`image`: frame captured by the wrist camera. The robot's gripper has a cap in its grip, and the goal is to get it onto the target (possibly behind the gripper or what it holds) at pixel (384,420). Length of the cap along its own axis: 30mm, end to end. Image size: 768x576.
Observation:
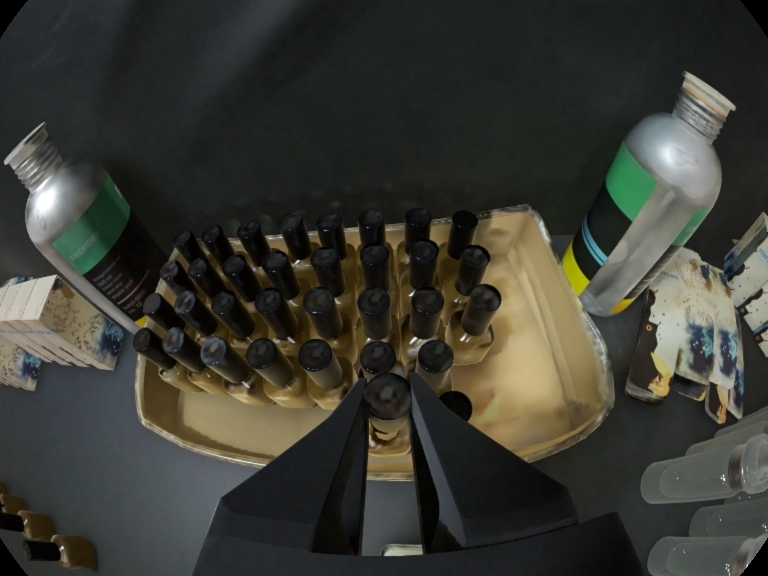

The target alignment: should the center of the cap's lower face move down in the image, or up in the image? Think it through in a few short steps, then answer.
Lower end at [389, 414], target at [384, 420]
Gap along the axis ≈ 3.4 mm
Pushed straight on, it lands at [389, 415]
Its miss has a component of 4.8 px up in the image
Scale that way ≈ 2.37 px/mm
Offset = 4.8 / 2.37 = 2.0 mm
Final answer: Down
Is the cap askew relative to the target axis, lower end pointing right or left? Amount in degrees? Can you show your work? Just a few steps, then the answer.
Lower end at [389, 414]
20 mm back along its center line: [388, 402]
If it were straight, that would be at [387, 403]
The difference has a component of 1.0 px right
At about 2.97 px/mm, that's 1.0 / 2.97 = 0.3 mm
Its rear end leans asin(0.3 / 20) = 1° that way, so its lower end points left
Final answer: Left, 1 deg
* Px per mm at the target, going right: 2.5
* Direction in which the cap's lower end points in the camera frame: [0.02, 0.56, 0.83]
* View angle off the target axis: 10 deg
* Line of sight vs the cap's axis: 12 deg
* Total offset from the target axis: 2.9 mm
